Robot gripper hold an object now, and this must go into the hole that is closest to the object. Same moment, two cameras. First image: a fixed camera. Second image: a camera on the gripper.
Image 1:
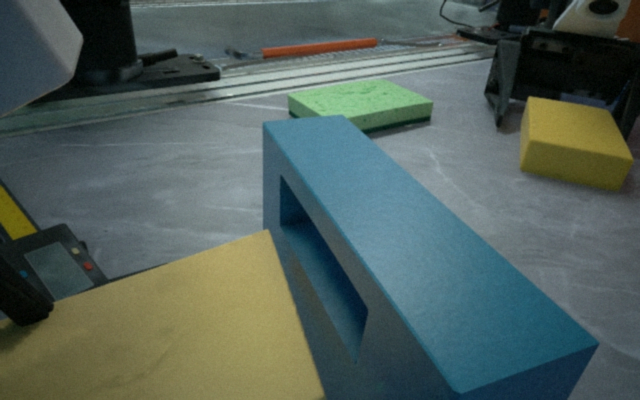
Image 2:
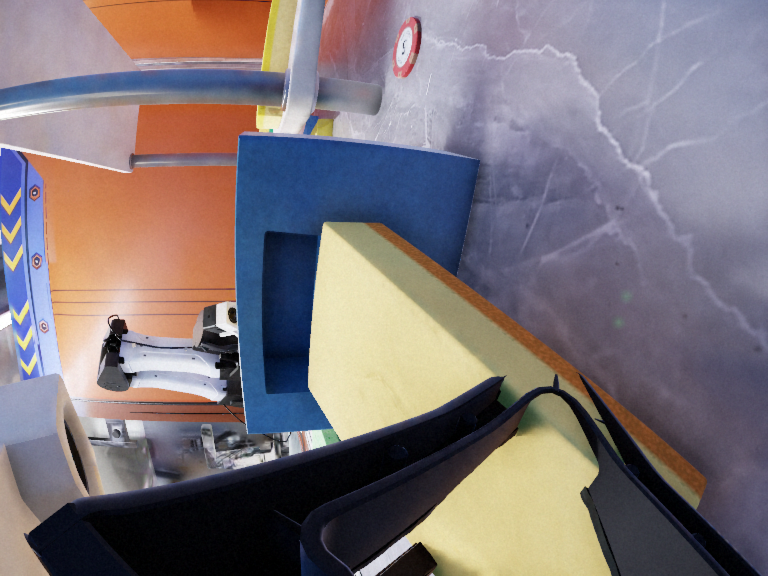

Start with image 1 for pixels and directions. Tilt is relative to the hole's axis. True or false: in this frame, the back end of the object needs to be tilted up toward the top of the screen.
True
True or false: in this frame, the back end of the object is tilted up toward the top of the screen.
False
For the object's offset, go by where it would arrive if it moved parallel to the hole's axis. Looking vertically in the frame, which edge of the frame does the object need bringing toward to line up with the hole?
The top edge
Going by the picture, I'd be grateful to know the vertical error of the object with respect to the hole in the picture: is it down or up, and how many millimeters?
Down, 17.0 mm
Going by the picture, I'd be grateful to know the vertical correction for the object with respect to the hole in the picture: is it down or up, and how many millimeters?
Up, 17.0 mm
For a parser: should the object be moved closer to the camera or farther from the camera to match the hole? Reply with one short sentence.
It should be moved closer to the camera.
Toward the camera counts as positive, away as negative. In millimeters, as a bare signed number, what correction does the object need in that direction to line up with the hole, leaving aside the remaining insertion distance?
5.6
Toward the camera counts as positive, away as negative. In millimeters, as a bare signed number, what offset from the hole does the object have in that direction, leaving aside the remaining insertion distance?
-5.6
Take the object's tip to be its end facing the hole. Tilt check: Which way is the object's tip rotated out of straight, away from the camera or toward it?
The tip is rotated 14° toward the camera.
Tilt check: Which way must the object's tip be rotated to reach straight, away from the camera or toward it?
The tip must be rotated 14° away from the camera.
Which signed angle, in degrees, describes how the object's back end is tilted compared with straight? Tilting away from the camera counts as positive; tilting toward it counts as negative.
+14°
